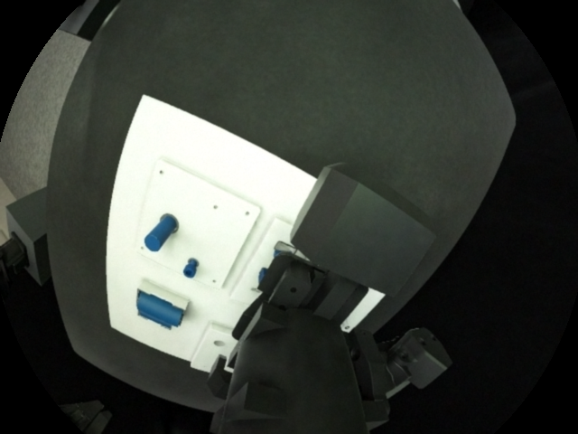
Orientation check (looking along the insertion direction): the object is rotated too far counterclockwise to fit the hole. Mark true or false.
True

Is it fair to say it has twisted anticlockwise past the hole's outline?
Yes

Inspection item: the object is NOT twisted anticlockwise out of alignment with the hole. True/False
False

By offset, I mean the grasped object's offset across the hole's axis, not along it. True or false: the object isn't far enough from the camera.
False

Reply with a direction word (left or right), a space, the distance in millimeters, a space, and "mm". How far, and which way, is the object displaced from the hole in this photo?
left 4 mm
